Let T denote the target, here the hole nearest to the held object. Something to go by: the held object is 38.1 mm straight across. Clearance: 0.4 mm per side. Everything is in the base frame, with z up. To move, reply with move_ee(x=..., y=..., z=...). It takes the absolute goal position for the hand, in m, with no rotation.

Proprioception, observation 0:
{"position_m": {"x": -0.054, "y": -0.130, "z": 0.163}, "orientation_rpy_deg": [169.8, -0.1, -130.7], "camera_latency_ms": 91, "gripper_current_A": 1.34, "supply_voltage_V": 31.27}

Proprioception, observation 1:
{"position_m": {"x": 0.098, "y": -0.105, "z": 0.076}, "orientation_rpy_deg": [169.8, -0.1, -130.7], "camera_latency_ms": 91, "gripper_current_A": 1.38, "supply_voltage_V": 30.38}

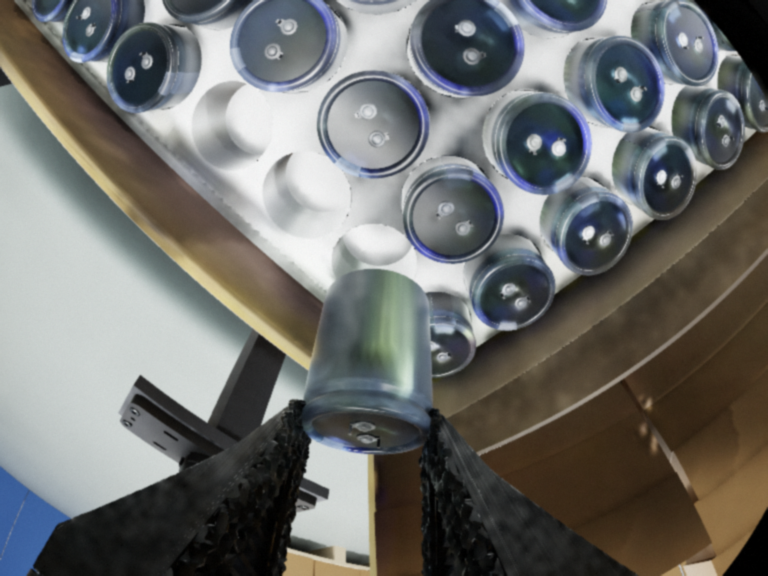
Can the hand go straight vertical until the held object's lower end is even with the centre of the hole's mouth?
move_ee(x=0.098, y=-0.105, z=0.042)

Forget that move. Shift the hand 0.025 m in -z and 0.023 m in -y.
move_ee(x=0.098, y=-0.128, z=0.051)
